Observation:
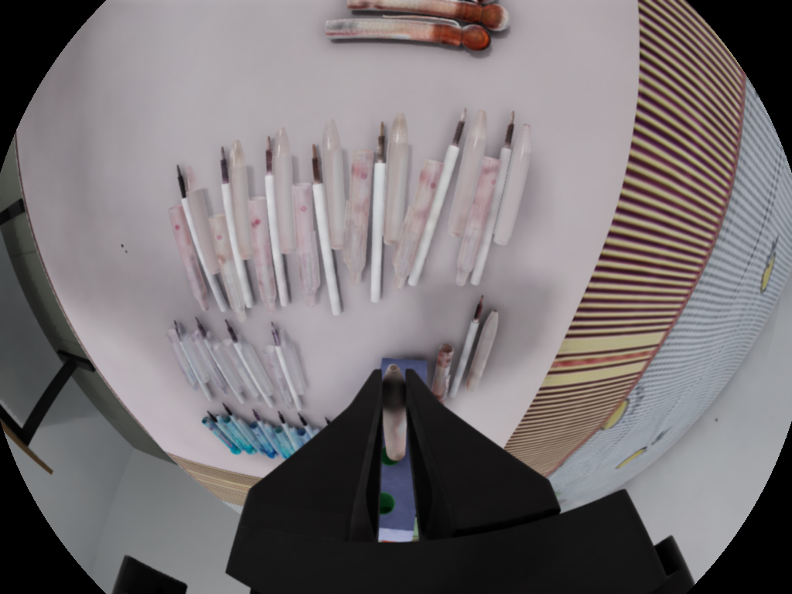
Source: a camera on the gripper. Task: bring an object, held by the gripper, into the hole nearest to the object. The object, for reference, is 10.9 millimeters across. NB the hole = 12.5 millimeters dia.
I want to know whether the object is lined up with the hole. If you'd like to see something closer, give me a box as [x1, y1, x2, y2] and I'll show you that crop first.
[340, 390, 440, 490]
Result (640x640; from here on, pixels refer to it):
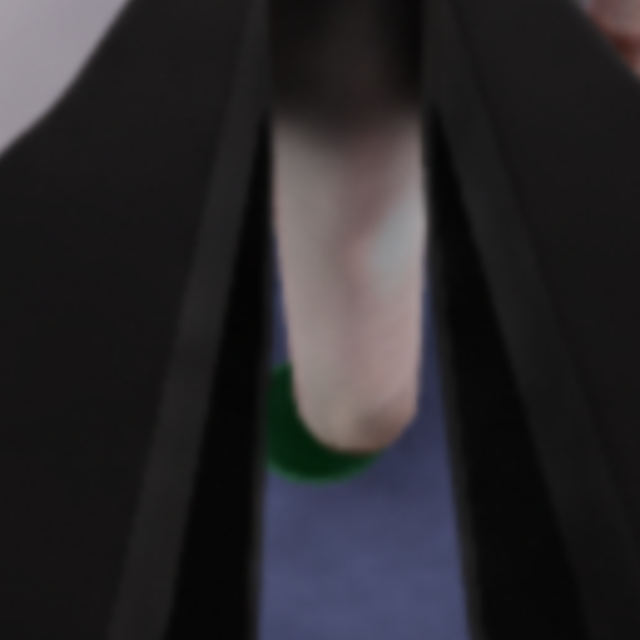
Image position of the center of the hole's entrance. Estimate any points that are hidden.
[318, 418]
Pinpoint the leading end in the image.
[357, 411]
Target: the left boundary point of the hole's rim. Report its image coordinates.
[249, 421]
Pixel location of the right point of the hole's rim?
[386, 414]
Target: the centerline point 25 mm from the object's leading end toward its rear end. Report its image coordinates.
[353, 307]
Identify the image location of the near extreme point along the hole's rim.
[321, 478]
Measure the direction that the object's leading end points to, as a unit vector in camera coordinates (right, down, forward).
[0.01, 0.79, 0.61]
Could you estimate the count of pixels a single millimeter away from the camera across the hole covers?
9.3
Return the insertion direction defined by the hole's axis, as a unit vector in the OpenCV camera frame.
[0.02, 0.83, 0.55]
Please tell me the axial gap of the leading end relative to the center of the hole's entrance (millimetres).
1.2
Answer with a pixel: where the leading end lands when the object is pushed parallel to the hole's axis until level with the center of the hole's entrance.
[357, 416]
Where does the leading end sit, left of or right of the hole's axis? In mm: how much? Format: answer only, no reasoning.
3.6 mm right
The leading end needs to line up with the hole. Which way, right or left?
left
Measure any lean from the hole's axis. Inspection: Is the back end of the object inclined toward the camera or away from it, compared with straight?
The back end is inclined 4° toward the camera.
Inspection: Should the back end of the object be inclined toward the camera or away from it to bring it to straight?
The back end should be inclined 4° away from the camera.
